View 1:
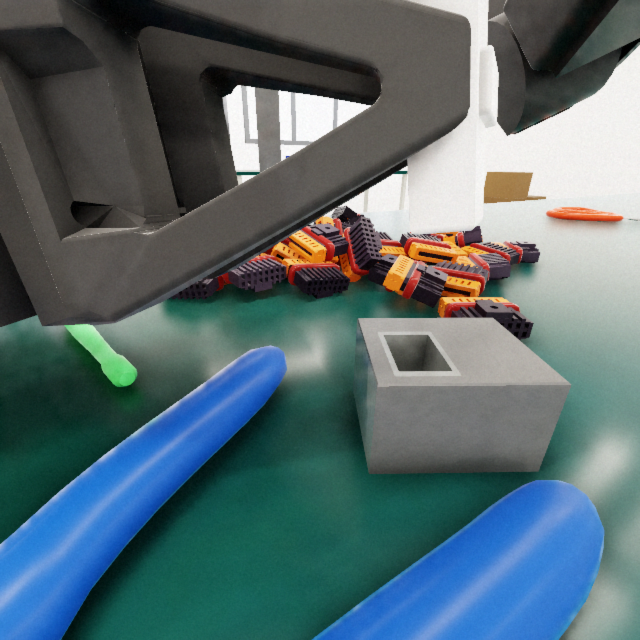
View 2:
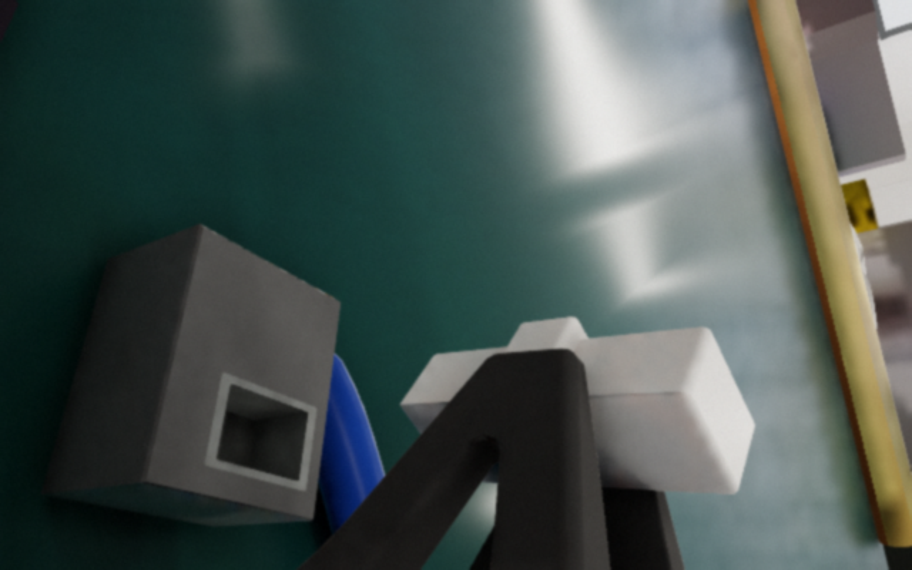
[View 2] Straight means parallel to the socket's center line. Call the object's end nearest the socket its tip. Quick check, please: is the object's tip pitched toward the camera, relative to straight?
No
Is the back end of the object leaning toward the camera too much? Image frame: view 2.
Yes
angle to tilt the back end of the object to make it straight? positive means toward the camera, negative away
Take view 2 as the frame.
-9°
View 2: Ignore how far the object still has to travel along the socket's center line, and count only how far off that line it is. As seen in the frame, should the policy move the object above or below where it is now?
Above
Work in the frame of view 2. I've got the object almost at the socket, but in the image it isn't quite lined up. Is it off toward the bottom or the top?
bottom
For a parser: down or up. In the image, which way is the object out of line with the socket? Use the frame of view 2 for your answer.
down
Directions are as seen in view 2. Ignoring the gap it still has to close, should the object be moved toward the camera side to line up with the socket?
Yes
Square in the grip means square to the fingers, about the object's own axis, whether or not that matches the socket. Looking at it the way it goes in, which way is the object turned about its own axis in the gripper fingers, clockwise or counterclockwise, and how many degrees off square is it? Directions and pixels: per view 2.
16° clockwise
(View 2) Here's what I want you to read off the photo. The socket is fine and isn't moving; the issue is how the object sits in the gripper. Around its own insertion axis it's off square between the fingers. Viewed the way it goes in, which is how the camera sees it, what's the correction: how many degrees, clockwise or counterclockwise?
16 degrees counterclockwise
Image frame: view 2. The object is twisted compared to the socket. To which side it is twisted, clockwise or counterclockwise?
Clockwise
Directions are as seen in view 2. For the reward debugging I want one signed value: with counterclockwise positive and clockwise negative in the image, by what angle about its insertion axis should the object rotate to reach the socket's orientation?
30°
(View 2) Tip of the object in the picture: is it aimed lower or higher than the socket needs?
higher
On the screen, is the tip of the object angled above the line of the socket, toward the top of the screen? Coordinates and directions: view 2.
Yes
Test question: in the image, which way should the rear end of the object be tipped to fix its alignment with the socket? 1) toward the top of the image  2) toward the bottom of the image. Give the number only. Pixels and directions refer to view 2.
1
